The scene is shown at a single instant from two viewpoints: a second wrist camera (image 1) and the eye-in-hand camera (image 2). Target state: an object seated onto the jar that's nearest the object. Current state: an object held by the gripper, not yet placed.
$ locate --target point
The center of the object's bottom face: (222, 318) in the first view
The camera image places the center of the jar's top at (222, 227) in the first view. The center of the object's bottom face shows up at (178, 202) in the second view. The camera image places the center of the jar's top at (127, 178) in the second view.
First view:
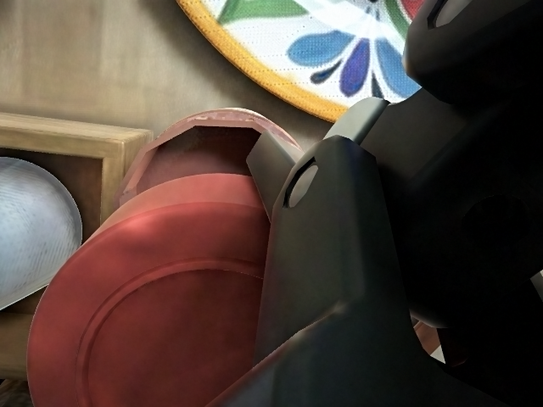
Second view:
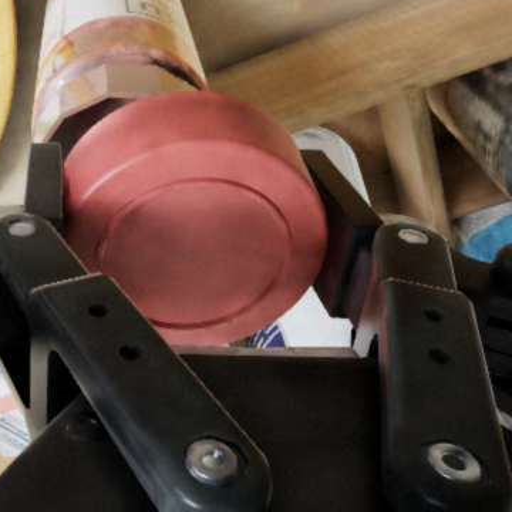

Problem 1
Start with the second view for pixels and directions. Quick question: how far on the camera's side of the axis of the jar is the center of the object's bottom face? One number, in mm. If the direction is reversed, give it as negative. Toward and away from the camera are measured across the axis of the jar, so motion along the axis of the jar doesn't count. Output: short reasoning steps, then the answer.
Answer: The second view: leading end at (178, 202), jar at (127, 178)
The first view: leading end at (222, 318), jar at (222, 227)
Let g be the gap along the axis, d the offset away from the second view's camera, and s the offset to the right in the second view
s ≈ 11.0 mm
In the second view it looks 6.8 mm out along the axis: 0.56 g + 0.83 d - 0.05 s = 6.8
In the first view it looks 3.2 mm across the axis (right is positive): -0.99 d - 0.14 s = 3.2
Solving: g = 20.2 mm, d = -4.8 mm
Answer: 4.8
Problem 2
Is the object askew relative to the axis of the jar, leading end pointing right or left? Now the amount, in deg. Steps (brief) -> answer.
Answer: Leading end at (178, 202)
20 mm back along its center line: (193, 259)
If it were straight, that would be at (191, 259)
The difference has a component of 1.9 px right
At about 5.02 px/mm, that's 1.9 / 5.02 = 0.4 mm
Its rear end leans asin(0.4 / 20) = 1° that way, so its leading end points left
Answer: Left, 1°
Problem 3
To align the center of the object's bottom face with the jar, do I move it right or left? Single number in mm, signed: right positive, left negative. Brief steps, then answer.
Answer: Leading end at (178, 202), jar at (127, 178)
Gap along the axis ≈ 20.1 mm
Pushed straight on, it lands at (168, 155)
Its miss has a component of 43.9 px right
Scale that way ≈ 3.99 px/mm
Offset = 43.9 / 3.99 = 11.0 mm
Answer: -11.0
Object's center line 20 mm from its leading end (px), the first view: (214, 386)
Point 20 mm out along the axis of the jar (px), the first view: (216, 259)
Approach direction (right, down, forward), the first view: [-0.05, -0.24, 0.97]
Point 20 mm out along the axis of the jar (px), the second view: (133, 225)
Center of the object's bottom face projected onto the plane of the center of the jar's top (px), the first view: (227, 276)
